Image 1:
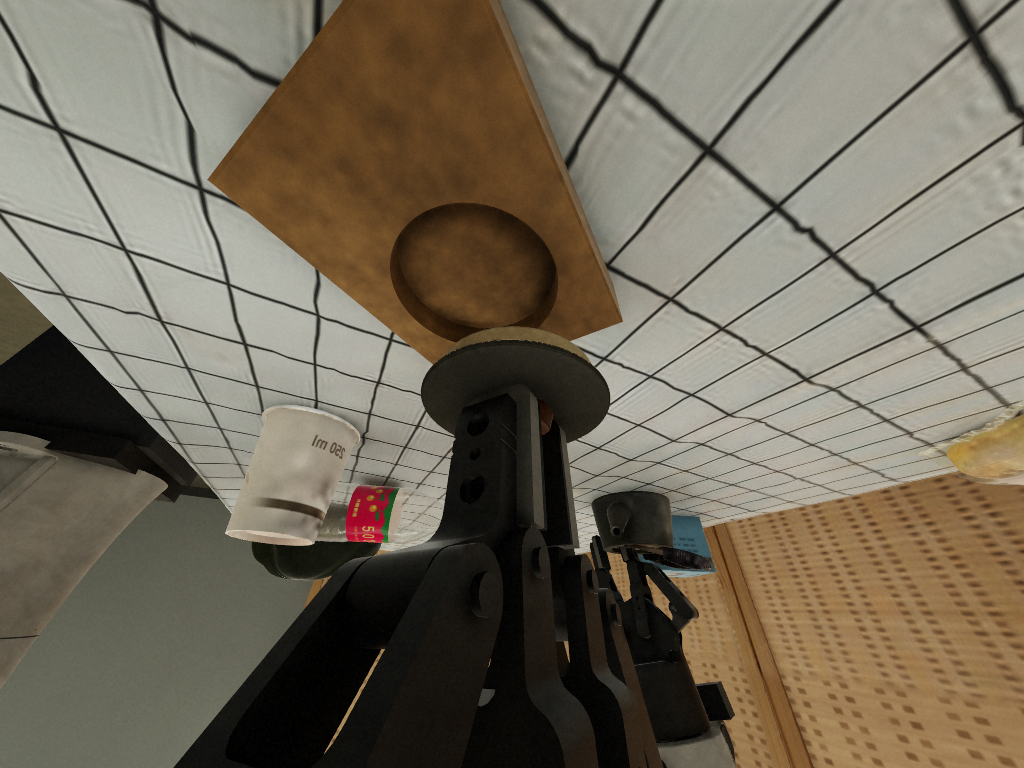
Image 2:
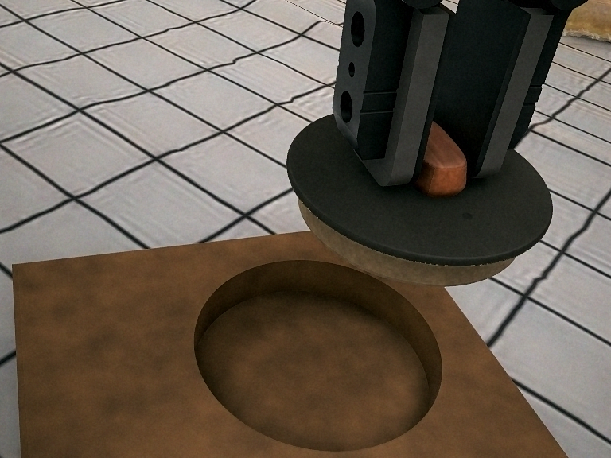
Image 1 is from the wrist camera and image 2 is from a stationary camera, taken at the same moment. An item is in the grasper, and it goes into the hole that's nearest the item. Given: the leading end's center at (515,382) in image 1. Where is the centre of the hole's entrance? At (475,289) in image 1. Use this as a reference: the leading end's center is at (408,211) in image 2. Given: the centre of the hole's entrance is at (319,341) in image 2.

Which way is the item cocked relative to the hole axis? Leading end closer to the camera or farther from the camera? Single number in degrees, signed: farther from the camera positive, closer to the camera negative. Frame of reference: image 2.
1
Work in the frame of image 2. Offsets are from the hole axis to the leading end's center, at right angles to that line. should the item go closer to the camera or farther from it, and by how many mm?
closer to the camera, 16.9 mm
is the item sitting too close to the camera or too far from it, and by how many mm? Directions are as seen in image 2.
too far from the camera, 16.9 mm
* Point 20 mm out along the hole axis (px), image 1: (469,326)
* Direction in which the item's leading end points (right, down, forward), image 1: [0.05, -0.79, 0.61]
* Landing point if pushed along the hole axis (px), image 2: (378,310)
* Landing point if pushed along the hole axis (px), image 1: (517,317)
